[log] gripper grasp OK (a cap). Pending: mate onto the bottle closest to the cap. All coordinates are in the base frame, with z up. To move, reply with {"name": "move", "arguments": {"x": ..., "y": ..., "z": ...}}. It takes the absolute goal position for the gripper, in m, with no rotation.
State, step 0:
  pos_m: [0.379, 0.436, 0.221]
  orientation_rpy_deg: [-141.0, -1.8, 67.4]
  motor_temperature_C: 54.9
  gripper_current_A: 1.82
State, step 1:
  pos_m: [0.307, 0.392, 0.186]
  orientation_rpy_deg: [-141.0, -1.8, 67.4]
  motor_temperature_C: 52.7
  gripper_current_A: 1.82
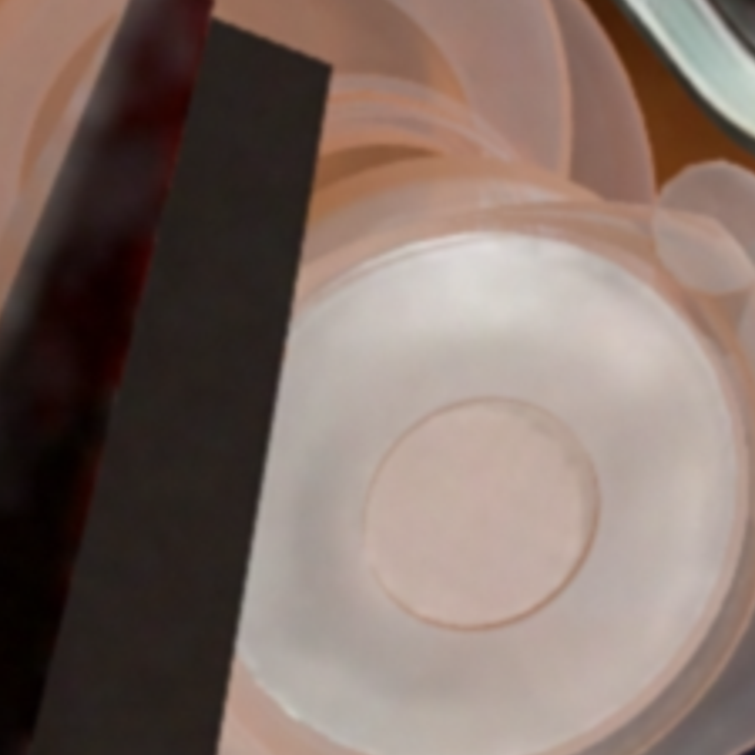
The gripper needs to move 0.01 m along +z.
{"name": "move", "arguments": {"x": 0.307, "y": 0.392, "z": 0.196}}

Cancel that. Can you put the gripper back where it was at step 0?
{"name": "move", "arguments": {"x": 0.379, "y": 0.436, "z": 0.221}}
